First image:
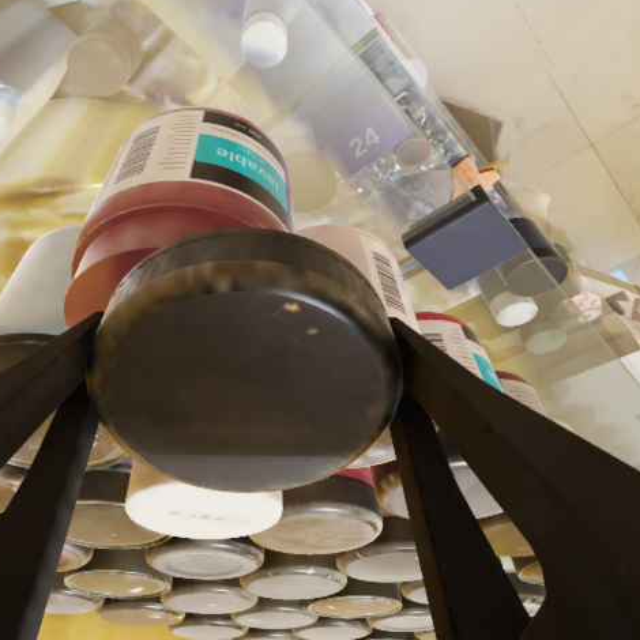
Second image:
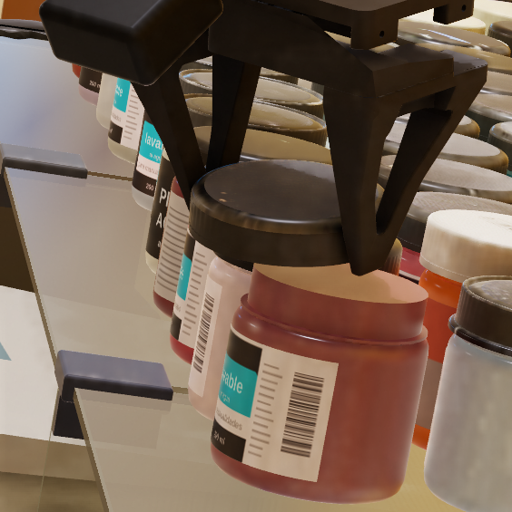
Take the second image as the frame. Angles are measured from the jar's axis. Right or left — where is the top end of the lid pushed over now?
It is pushed over to the left.

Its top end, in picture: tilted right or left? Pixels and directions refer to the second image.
left

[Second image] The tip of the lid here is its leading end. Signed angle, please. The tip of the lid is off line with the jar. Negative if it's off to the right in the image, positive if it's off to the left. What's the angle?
-6°

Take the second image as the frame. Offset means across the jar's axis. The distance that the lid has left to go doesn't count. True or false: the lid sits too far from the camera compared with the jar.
True

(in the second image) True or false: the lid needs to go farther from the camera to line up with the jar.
False

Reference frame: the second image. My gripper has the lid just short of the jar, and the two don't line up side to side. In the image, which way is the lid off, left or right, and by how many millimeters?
Left, 20.6 mm

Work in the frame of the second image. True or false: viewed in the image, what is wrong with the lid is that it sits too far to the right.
False

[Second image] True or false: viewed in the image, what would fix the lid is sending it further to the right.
True

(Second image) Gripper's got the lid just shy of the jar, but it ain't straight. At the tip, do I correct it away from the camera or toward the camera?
Toward

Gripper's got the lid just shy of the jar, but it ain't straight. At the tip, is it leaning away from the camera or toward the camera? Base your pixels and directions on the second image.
Away

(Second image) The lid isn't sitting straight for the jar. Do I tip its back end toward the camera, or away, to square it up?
Away
